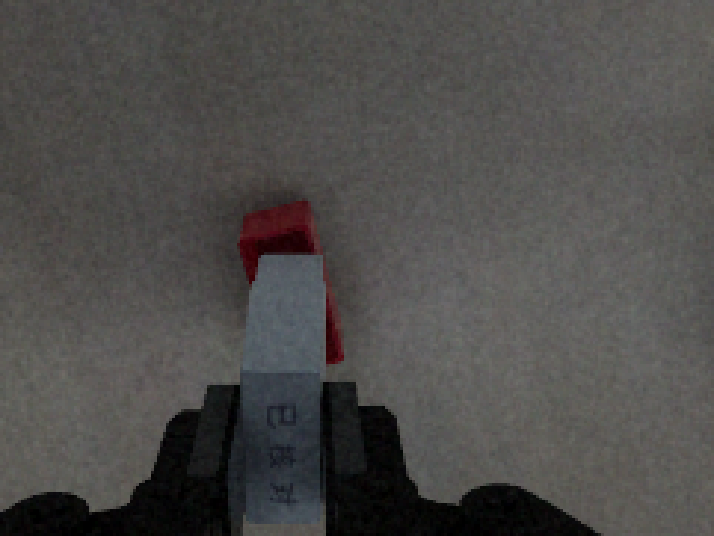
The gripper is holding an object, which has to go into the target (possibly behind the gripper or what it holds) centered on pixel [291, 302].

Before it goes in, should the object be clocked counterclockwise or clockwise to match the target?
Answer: counterclockwise
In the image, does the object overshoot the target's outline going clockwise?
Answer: Yes.
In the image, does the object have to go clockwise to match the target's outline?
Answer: No.
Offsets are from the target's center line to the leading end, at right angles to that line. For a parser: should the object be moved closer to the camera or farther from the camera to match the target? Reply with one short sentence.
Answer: It should be moved closer to the camera.
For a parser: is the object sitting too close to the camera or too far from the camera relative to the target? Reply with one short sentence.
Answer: It is too far from the camera.
